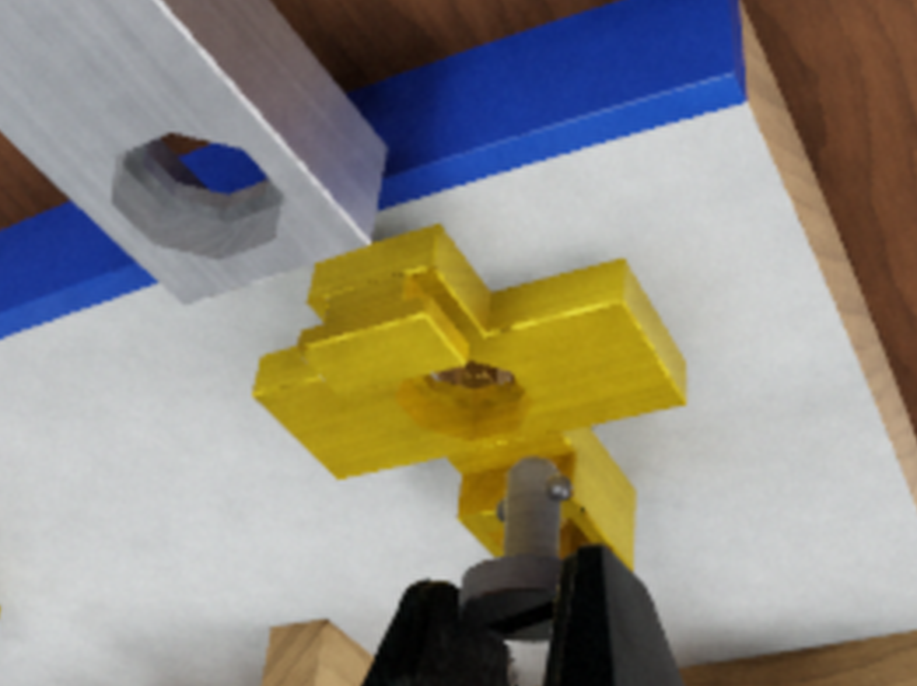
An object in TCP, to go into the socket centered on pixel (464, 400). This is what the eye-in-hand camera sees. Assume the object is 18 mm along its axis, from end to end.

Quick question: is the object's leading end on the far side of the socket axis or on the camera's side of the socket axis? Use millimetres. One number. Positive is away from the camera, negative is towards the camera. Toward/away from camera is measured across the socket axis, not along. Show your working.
Leading end at (534, 464), socket at (464, 400)
Gap along the axis ≈ 9.9 mm
Pushed straight in, it lands at (540, 391)
Its miss has a component of 16.6 px towards the camera
Scale that way ≈ 5.11 px/mm
Offset = 16.6 / 5.11 = 3.2 mm
Final answer: -3.2
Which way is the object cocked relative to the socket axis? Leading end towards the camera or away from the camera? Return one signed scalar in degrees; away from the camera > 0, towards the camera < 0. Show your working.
Leading end at (534, 464)
10 mm back along its center line: (531, 546)
If it were straight, that would be at (528, 542)
The difference has a component of 3.3 px away from the camera
At about 4.67 px/mm, that's 3.3 / 4.67 = 0.7 mm
Its tail end leans asin(0.7 / 10) = 4° that way, so its leading end points towards the camera
Final answer: -4
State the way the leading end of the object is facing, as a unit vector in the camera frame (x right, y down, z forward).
[0.03, -0.86, 0.51]
